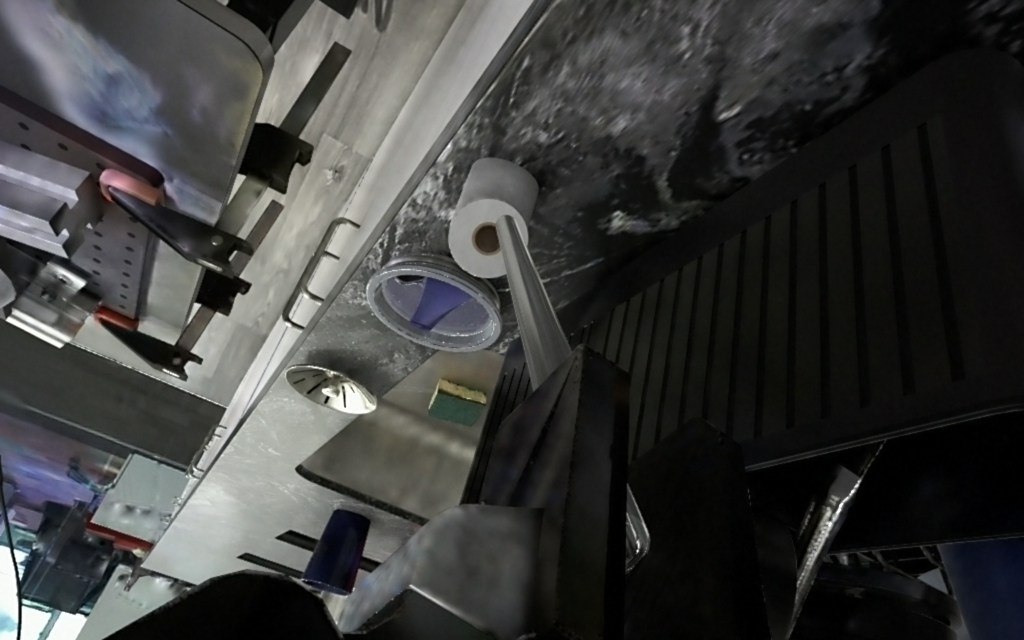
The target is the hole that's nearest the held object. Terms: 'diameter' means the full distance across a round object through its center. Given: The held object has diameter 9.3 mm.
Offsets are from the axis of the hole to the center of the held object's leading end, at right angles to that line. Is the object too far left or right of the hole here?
right
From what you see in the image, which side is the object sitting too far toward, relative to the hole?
The right
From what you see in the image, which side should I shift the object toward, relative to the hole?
The left
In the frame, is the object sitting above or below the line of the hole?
Above
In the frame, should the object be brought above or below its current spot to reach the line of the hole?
Below
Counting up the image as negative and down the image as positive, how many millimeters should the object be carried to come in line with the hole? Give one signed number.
+7.2 mm
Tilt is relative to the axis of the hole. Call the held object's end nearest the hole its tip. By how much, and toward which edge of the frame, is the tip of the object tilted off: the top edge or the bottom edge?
2° toward the top edge
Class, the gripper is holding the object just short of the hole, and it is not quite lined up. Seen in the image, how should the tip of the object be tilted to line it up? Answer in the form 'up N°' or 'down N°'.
down 2°
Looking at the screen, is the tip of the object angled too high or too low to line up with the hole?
Too high
